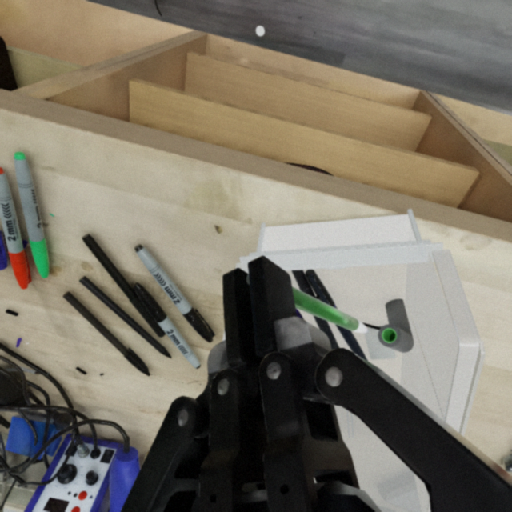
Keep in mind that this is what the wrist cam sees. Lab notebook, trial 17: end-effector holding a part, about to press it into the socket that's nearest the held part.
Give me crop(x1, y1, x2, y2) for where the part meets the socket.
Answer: crop(320, 280, 420, 380)
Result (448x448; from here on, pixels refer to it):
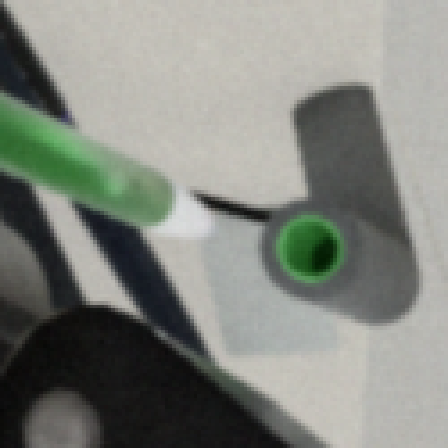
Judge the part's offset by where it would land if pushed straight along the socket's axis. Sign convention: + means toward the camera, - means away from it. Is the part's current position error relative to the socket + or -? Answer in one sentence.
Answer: The error is -.
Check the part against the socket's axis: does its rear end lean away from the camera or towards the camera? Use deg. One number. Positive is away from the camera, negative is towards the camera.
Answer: -1
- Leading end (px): (213, 229)
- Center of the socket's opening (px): (309, 248)
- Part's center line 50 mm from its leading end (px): (100, 177)
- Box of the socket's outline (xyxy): [282, 221, 338, 276]
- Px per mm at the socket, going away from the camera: 6.4
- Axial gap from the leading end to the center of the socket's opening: 17 mm
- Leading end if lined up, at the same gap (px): (279, 234)
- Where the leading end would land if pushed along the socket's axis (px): (246, 243)
